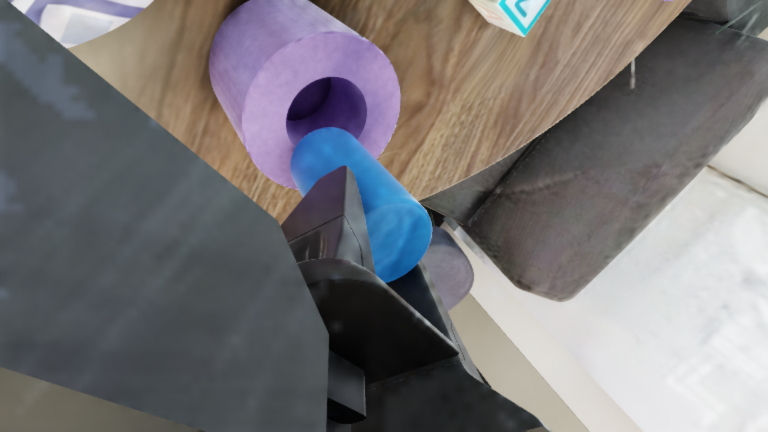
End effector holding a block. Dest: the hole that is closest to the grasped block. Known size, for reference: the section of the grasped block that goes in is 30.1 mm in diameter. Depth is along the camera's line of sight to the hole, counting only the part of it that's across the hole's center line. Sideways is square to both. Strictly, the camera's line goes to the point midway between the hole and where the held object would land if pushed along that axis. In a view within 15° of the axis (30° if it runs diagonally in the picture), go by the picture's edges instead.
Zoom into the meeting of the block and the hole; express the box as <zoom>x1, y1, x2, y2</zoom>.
<zoom>200, 0, 500, 300</zoom>
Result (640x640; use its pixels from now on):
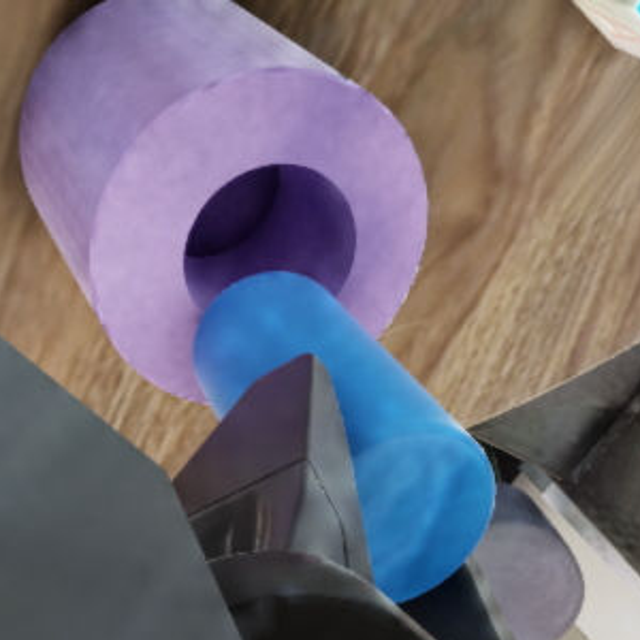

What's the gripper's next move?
Swing the block's tail end 9° further from the camera, pivoting on its leading end. Shift the block 11.2 mm to the right and 11.5 mm nearer to the camera. Then push it straight in.
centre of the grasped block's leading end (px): (270, 346)
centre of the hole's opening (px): (273, 256)
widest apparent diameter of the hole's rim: 186 px
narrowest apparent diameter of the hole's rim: 160 px
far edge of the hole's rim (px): (320, 314)
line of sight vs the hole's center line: 34°
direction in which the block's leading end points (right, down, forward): [-0.40, -0.50, 0.77]
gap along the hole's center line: 4.4 mm
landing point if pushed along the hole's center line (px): (261, 335)
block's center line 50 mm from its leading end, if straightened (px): (400, 511)
